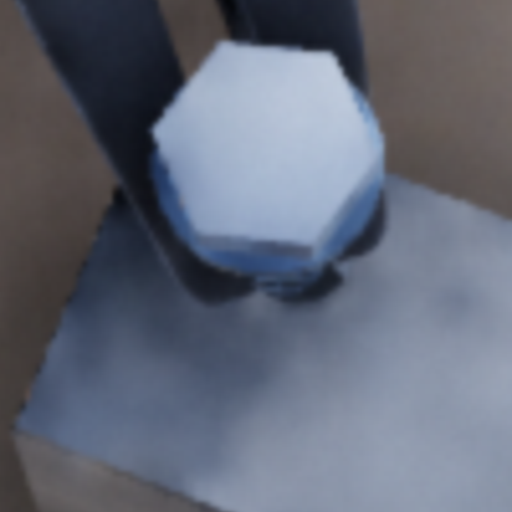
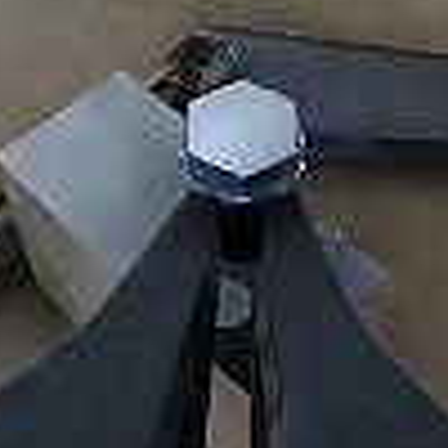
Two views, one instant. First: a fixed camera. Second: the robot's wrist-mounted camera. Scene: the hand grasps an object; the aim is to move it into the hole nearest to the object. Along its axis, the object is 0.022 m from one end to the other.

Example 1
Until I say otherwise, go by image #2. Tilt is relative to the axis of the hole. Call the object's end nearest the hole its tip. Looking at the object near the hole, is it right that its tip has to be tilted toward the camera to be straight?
Yes

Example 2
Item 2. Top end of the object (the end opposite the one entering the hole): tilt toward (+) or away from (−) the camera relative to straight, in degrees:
2°

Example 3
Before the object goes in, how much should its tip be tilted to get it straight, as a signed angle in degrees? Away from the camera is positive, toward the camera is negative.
-2°

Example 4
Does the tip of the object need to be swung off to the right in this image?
Yes.

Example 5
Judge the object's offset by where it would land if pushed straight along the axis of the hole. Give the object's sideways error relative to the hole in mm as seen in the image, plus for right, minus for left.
+2.2 mm

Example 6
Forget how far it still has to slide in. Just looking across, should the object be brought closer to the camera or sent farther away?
closer

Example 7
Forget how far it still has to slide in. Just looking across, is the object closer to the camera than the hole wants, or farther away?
farther away
